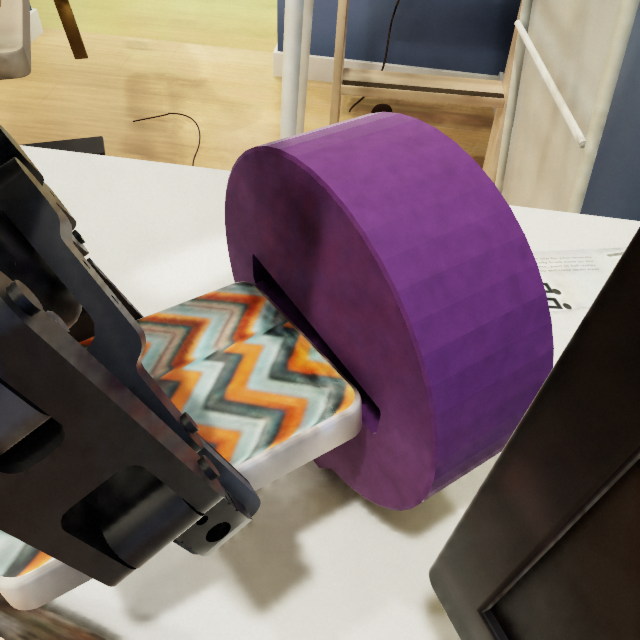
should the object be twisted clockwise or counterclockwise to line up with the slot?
clockwise
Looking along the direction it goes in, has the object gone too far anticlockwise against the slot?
Yes
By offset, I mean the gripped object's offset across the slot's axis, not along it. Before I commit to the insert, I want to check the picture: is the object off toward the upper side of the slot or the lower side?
It's off toward the lower side in the picture.
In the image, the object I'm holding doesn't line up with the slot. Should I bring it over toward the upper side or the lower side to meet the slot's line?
upper
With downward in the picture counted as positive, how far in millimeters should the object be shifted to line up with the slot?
-2 mm
